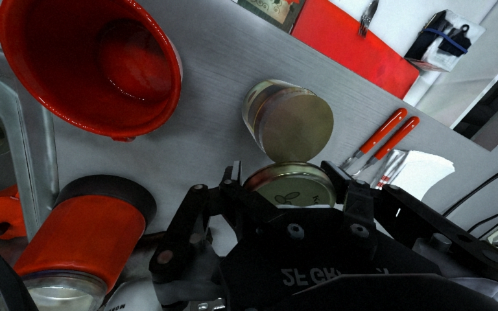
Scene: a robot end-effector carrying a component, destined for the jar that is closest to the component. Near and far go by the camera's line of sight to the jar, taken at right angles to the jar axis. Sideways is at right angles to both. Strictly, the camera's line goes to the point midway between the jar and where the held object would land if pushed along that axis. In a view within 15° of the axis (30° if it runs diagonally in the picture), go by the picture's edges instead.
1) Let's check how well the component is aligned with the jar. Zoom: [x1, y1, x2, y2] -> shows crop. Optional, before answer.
[170, 60, 420, 310]
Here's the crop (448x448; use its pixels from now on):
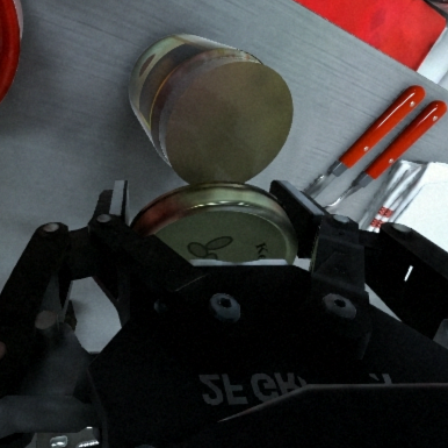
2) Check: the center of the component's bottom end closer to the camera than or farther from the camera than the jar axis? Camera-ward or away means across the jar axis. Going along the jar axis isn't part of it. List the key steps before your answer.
Leading end at [206, 243], jar at [230, 132]
Gap along the axis ≈ 31.0 mm
Pushed straight on, it lands at [184, 204]
Its miss has a component of 28.2 px farther from the camera
Scale that way ≈ 1.52 px/mm
Offset = 28.2 / 1.52 = 18.6 mm
Answer: Farther
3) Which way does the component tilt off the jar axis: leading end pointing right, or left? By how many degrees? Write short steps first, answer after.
Leading end at [206, 243]
10 mm back along its center line: [210, 261]
If it were straight, that would be at [215, 259]
The difference has a component of 5.4 px left
At about 2.28 px/mm, that's 5.4 / 2.28 = 2.4 mm
Its back end leans asin(2.4 / 10) = 14° that way, so its leading end points right
Answer: 14° right
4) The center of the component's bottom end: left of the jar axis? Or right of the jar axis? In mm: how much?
41.5 mm left
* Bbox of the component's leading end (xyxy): [125, 180, 291, 288]
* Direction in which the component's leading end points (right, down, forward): [-0.02, -0.61, 0.79]
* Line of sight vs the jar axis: 36°
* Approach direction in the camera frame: [-0.22, -0.49, 0.84]
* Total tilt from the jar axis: 14°
